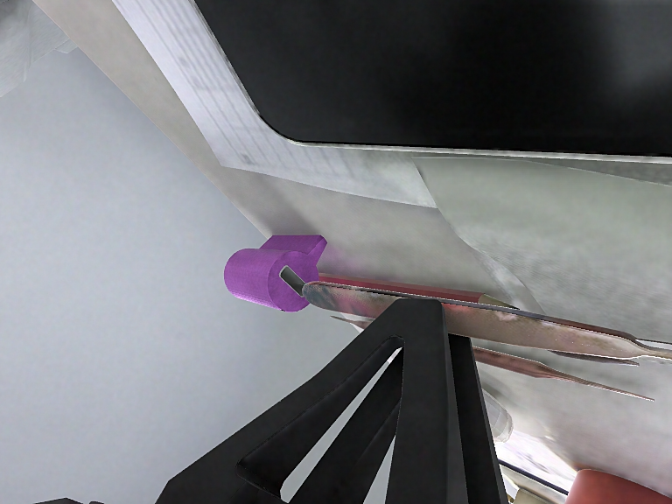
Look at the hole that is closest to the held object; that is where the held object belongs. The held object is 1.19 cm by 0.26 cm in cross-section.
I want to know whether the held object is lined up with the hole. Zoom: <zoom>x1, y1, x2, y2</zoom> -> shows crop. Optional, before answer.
<zoom>230, 220, 390, 380</zoom>
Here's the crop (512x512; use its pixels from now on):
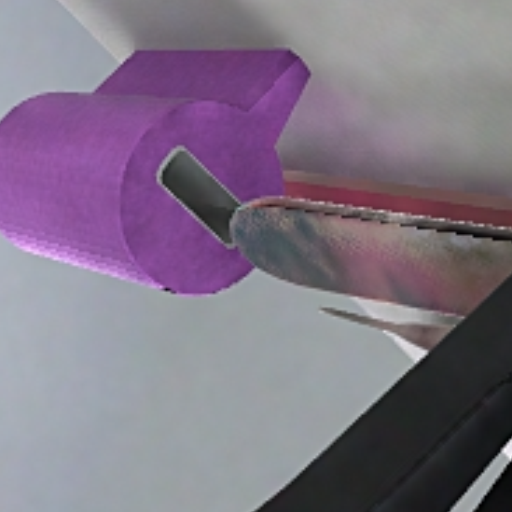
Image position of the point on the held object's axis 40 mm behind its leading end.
[487, 275]
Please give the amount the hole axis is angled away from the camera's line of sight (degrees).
33°
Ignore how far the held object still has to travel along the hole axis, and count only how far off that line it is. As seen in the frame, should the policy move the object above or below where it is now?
Above
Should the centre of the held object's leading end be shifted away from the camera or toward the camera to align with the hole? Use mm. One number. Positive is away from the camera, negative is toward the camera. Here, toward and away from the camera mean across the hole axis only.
-4
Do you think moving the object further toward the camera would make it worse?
No
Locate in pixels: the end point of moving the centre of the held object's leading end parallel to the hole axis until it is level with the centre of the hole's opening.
[225, 231]
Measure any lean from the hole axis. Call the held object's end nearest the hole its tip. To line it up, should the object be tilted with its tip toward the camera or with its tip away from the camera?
Tilt it 7° with its tip away from the camera.
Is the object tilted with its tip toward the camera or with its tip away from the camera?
It's tilted 7° with its tip toward the camera.
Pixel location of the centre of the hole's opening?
[205, 198]
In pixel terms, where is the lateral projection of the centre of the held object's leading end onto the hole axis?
[216, 199]
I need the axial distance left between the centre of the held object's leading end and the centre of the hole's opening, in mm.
2 mm
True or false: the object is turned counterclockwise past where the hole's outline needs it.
False
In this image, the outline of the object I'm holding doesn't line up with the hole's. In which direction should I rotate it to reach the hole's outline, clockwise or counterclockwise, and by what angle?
Counterclockwise, 23°.
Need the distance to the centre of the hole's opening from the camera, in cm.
15.7 cm
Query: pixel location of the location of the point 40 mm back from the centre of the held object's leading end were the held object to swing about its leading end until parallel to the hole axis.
[457, 277]
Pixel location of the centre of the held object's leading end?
[236, 233]
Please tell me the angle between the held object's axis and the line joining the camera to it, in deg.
41°
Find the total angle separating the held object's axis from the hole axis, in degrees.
7°
